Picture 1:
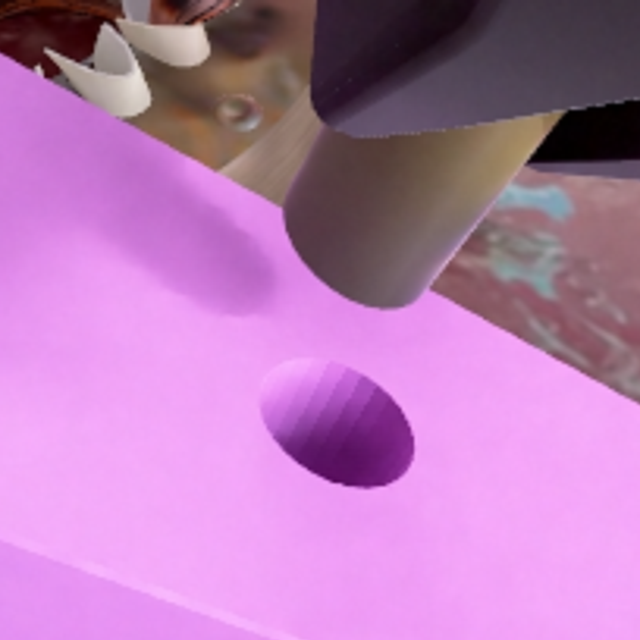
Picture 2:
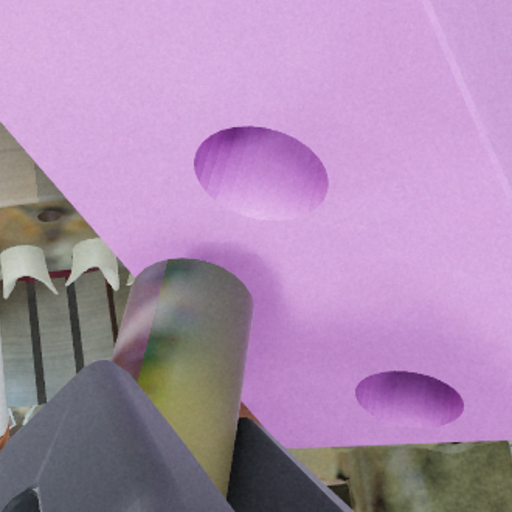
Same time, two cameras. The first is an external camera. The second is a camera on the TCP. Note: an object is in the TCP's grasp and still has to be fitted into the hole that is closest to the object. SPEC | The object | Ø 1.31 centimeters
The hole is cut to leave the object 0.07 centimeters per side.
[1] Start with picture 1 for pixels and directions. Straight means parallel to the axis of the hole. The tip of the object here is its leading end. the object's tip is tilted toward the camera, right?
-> no
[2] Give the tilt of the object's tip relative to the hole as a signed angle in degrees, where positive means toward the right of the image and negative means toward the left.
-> -5.0°
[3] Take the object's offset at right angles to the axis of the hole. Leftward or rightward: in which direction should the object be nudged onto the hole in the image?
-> Rightward
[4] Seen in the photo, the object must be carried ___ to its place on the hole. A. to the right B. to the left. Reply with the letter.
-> A
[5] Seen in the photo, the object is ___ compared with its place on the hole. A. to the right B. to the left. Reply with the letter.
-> B
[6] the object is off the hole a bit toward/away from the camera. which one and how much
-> away, 7.2 mm
